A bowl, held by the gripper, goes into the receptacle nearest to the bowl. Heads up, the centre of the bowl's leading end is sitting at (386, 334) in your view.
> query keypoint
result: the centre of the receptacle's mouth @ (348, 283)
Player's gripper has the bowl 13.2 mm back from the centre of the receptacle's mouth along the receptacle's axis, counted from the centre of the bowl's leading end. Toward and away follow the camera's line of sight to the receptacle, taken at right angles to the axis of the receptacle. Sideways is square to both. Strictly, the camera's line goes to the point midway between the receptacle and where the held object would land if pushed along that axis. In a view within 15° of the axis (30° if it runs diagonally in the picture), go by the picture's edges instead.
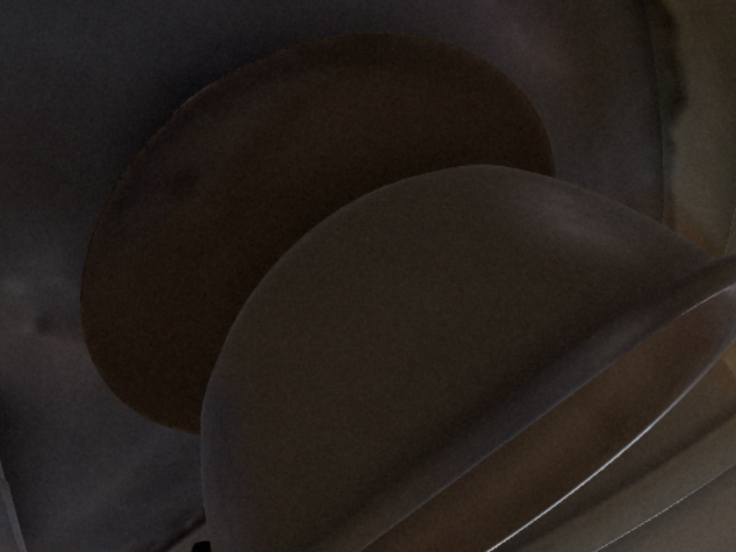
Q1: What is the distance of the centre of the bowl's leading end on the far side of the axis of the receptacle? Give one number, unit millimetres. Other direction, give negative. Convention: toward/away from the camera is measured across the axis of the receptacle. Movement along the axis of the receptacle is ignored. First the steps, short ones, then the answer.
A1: Leading end at (386, 334), receptacle at (348, 283)
Gap along the axis ≈ 13.2 mm
Pushed straight in, it lands at (363, 301)
Its miss has a component of 23.6 px away from the camera
Scale that way ≈ 2.27 px/mm
Offset = 23.6 / 2.27 = 10.4 mm
So: 10.4

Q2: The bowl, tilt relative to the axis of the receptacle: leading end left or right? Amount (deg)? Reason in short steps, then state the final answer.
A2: Leading end at (386, 334)
50 mm back along its center line: (502, 489)
If it were straight, that would be at (482, 499)
The difference has a component of 22.6 px right
At about 4.23 px/mm, that's 22.6 / 4.23 = 5.3 mm
Its tail end leans asin(5.3 / 50) = 6° that way, so its leading end points left
So: left, 6°

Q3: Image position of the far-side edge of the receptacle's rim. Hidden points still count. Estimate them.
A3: (411, 377)

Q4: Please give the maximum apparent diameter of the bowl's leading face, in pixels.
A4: 373 px

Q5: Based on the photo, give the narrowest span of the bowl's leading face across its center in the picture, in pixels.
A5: 203 px

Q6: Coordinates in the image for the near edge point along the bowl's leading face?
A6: (310, 224)

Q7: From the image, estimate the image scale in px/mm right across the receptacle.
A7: 3.7
